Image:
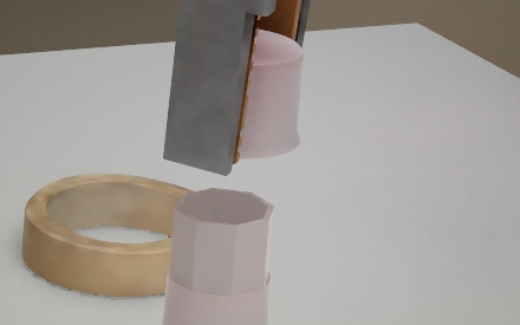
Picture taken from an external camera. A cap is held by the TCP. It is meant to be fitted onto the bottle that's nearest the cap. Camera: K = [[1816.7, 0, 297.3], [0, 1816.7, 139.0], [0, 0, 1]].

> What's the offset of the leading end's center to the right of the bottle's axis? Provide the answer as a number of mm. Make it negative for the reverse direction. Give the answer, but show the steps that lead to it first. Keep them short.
Leading end at (233,135), bottle at (224,207)
Gap along the axis ≈ 19.0 mm
Pushed straight on, it lands at (227,210)
Its miss has a component of 3.8 px to the right
Scale that way ≈ 4.2 px/mm
Offset = 3.8 / 4.2 = 0.9 mm
=> 0.9
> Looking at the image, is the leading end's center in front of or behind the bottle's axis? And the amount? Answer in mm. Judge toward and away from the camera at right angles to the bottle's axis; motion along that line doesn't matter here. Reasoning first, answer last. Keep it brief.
Leading end at (233,135), bottle at (224,207)
Gap along the axis ≈ 19.0 mm
Pushed straight on, it lands at (227,210)
Its miss has a component of 2.9 px toward the viewer
Scale that way ≈ 1.6 px/mm
Offset = 2.9 / 1.6 = 1.8 mm
=> In front, 1.8 mm
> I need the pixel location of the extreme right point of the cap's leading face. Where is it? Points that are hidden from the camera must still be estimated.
(300,140)
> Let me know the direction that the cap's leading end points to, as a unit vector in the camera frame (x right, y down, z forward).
[-0.08, 0.94, 0.33]
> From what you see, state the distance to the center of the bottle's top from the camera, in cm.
43.4 cm
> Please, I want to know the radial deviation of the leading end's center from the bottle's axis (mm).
2.0 mm
